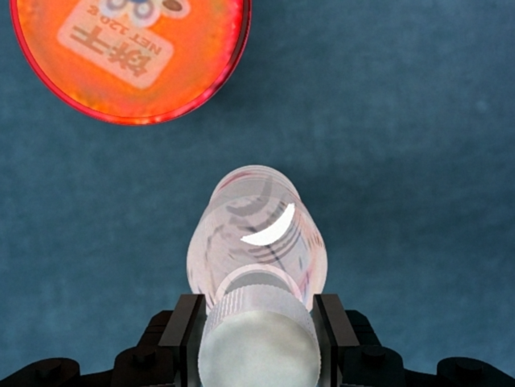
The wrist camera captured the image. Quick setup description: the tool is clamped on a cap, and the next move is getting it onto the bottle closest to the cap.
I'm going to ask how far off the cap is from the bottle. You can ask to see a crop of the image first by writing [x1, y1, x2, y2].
[140, 127, 400, 387]
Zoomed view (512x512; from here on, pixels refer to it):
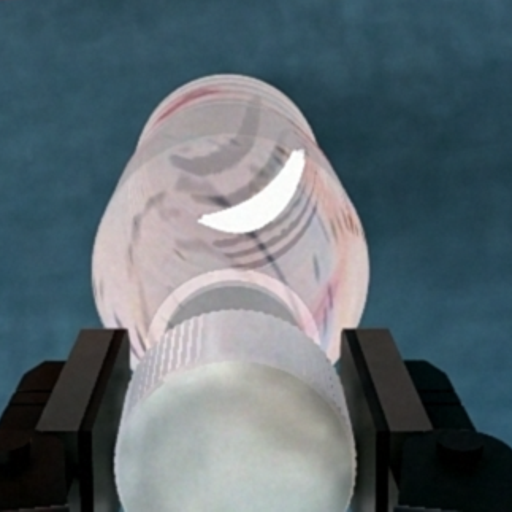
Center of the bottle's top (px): (233, 355)
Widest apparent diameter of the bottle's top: 178 px
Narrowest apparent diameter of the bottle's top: 168 px
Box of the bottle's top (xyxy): [145, 270, 320, 438]
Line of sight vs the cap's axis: 25°

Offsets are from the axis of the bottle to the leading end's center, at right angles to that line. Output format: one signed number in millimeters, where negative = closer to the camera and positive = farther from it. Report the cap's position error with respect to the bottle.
-4.2

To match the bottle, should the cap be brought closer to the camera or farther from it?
Farther
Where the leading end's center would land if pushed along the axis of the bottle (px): (232, 333)
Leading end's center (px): (235, 413)

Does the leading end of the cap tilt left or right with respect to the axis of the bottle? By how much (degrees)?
Right, 1°
